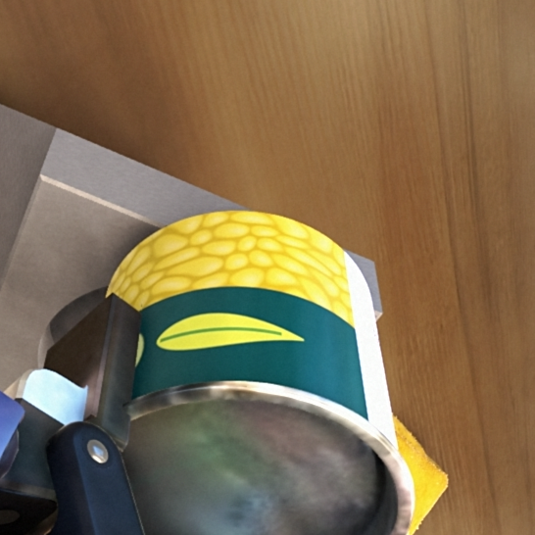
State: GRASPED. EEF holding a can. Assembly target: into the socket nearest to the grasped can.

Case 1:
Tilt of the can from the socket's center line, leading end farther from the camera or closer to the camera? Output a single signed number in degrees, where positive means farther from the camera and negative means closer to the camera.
1
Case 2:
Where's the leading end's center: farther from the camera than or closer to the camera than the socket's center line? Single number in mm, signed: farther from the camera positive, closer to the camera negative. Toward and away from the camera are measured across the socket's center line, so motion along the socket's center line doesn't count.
-31.9
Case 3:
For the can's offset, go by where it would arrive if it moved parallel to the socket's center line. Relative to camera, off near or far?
Near
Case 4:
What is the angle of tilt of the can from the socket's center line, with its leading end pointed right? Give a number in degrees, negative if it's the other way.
0
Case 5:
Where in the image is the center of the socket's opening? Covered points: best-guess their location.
(154, 373)
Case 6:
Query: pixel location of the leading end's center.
(237, 323)
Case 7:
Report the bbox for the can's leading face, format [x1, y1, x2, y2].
[104, 209, 372, 416]
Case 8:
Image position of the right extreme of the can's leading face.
(369, 335)
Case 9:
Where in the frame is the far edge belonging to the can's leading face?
(225, 416)
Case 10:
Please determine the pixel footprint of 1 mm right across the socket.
3.7
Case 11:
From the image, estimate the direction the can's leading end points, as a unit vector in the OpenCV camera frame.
[0.05, -0.66, 0.75]
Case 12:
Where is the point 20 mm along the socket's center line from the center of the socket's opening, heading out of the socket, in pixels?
(146, 428)
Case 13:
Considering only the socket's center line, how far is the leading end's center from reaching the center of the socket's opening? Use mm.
13.0 mm
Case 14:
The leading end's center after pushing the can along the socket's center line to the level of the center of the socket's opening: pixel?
(238, 289)
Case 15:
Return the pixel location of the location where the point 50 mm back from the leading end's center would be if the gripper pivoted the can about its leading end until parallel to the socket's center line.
(231, 493)
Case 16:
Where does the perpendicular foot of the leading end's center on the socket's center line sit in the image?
(149, 408)
